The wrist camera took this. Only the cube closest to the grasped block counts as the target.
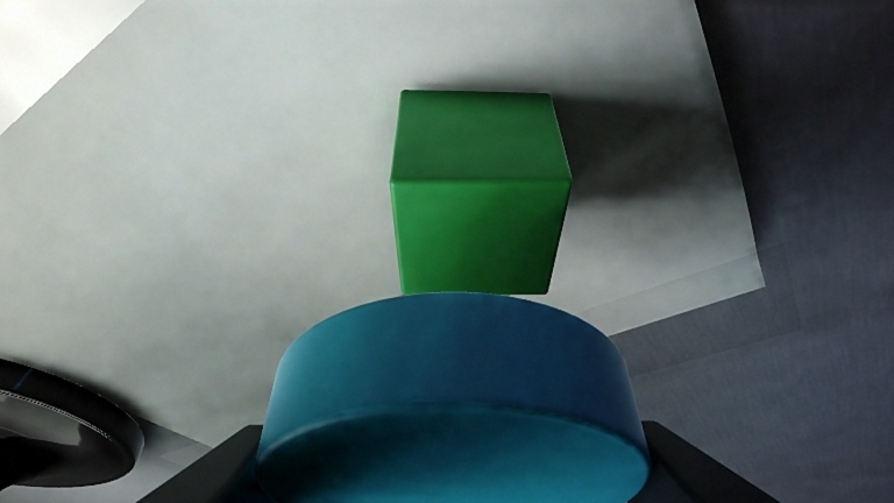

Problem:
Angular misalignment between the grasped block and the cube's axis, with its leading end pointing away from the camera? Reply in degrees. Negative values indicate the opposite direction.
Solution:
-1.3
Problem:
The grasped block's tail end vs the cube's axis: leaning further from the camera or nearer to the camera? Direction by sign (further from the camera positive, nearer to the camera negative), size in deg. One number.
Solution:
1.3
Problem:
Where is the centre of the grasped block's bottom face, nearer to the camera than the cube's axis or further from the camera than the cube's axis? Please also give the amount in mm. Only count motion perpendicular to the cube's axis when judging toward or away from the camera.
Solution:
11.2 mm further
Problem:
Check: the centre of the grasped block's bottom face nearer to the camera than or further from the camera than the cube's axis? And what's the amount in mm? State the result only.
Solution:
11.2 mm further
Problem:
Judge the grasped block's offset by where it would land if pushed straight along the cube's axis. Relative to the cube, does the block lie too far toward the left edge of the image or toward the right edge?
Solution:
It lies too far toward the left edge.
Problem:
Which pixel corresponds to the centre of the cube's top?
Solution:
x=477, y=245
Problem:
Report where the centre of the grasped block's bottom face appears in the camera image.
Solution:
x=451, y=391
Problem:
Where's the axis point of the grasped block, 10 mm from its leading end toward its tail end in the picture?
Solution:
x=452, y=458
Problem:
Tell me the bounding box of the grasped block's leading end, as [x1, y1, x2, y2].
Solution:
[278, 288, 625, 454]
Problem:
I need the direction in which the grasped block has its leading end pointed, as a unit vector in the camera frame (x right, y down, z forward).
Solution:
[0.00, -0.75, 0.67]
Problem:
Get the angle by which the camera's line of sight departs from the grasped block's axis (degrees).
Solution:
63.5
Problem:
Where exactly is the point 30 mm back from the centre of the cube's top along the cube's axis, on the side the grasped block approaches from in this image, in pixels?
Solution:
x=486, y=422
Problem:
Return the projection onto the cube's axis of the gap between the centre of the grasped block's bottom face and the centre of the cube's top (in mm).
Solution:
19.9
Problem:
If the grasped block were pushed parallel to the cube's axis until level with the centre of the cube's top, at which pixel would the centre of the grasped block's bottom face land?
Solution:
x=451, y=289
